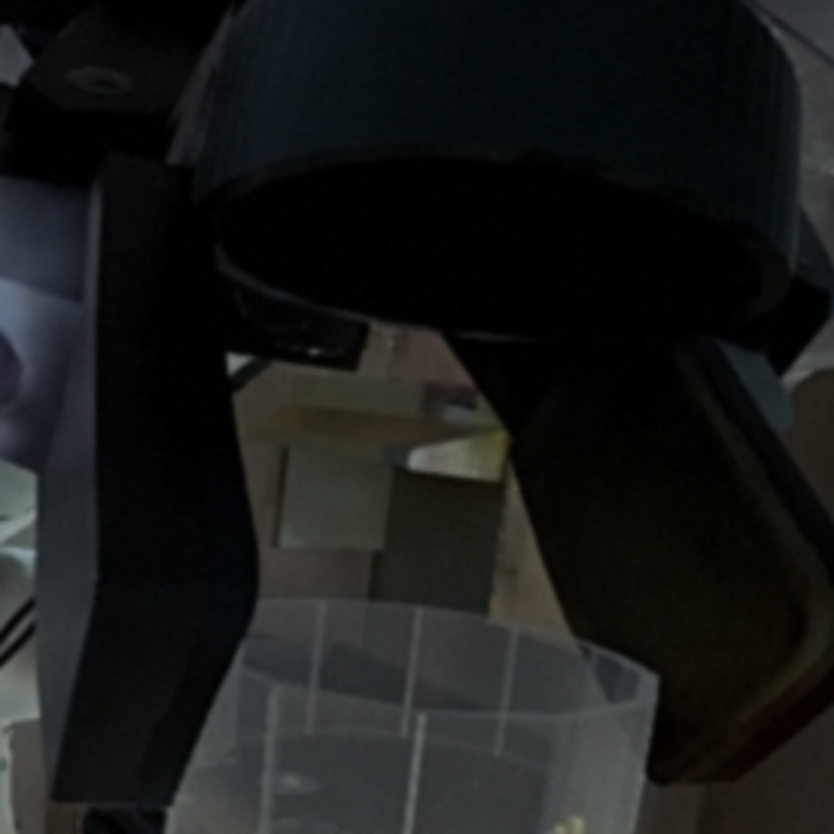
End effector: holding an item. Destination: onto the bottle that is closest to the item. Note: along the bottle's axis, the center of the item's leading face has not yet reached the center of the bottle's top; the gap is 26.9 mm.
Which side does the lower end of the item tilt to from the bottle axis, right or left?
Right

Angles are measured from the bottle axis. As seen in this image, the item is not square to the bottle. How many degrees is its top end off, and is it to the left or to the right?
2.2 degrees, to the left

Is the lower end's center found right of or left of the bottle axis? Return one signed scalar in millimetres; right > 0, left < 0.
1.0

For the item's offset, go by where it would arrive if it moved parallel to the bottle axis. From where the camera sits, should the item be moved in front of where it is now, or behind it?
behind

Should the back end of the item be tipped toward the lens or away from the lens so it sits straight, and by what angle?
Toward the lens, 8.0°

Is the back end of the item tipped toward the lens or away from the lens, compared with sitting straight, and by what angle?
Away from the lens, 8.0°
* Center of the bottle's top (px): [419, 646]
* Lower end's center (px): [487, 270]
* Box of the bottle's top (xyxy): [178, 595, 655, 720]
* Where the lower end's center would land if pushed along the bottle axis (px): [433, 654]
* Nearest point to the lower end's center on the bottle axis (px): [471, 273]
